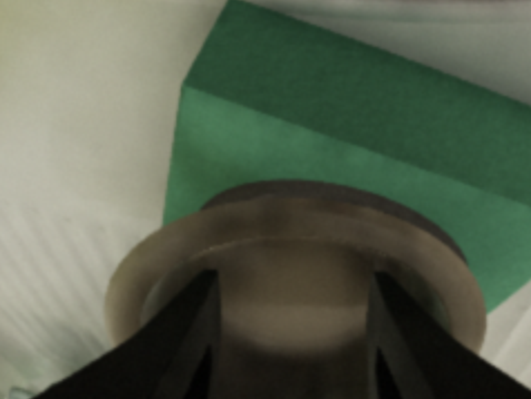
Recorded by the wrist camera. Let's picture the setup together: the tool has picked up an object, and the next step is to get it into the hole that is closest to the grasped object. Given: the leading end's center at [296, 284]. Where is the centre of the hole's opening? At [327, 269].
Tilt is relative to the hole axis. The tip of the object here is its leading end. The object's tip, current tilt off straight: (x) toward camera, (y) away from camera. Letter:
y

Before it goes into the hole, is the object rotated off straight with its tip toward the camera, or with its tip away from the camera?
It's rotated with its tip away from the camera.
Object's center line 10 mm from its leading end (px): [295, 321]

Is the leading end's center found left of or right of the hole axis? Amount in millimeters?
5.6 mm left

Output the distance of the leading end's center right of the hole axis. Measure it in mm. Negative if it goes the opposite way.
-5.6
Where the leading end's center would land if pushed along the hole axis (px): [307, 243]
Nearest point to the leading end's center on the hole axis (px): [318, 308]
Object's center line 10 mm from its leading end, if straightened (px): [284, 327]

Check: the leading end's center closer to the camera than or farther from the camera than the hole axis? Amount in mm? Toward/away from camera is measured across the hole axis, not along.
8.6 mm closer

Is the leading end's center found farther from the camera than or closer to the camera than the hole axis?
Closer
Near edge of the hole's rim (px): [347, 198]

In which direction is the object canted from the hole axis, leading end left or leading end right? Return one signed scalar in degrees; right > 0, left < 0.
-9

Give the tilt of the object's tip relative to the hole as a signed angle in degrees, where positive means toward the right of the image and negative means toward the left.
-9°
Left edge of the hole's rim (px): [209, 238]
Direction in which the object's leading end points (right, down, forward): [0.05, -0.48, 0.88]
